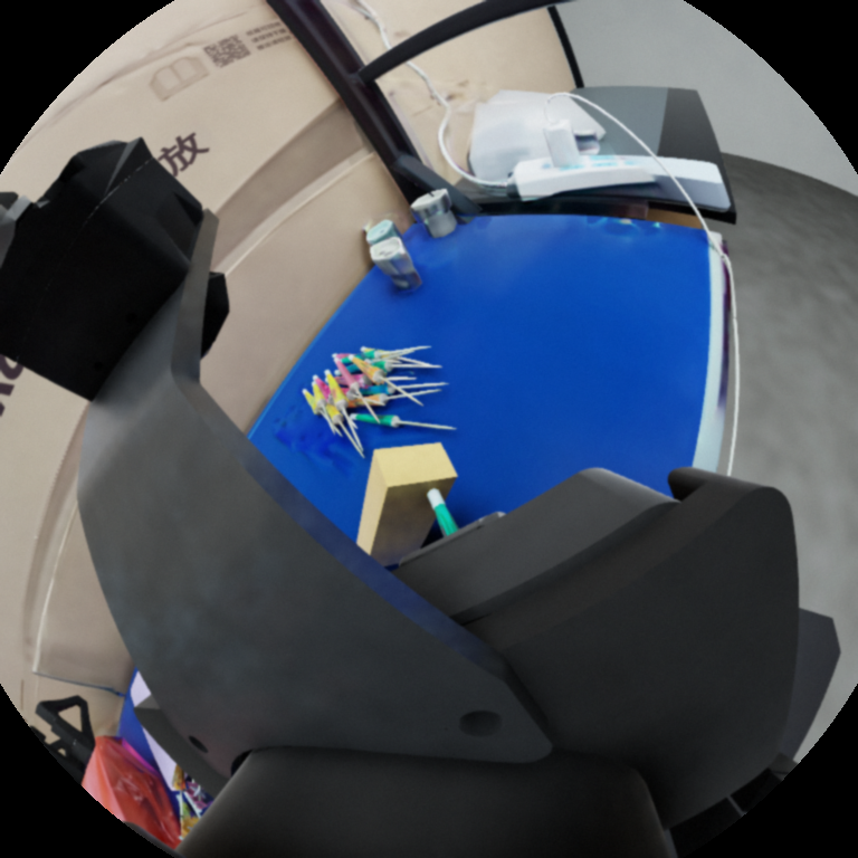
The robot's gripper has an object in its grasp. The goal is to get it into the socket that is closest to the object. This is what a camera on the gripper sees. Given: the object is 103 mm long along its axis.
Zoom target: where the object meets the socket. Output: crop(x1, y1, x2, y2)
crop(380, 440, 500, 560)
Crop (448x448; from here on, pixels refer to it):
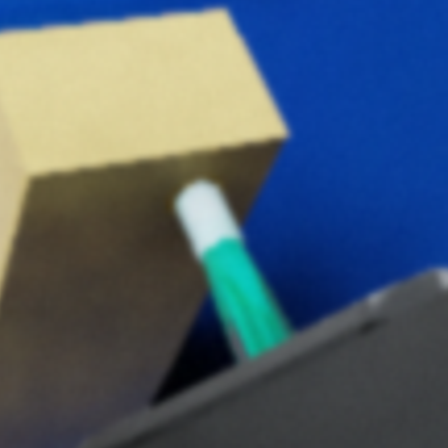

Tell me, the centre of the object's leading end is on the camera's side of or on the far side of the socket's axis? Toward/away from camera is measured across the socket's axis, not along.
camera's side

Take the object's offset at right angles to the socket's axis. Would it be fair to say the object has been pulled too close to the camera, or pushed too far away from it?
pulled

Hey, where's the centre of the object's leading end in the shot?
(193, 190)

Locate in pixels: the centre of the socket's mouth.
(194, 196)

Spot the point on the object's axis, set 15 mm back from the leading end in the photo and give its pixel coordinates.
(245, 303)

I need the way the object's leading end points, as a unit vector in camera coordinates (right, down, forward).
[-0.37, -0.73, 0.58]

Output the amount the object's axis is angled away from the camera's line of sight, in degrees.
64°

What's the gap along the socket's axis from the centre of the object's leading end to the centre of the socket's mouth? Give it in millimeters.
1.8 mm

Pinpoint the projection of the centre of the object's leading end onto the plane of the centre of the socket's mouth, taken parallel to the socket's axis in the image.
(187, 177)

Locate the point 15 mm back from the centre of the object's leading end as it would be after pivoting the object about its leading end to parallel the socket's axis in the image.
(242, 301)

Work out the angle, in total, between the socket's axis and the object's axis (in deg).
3°
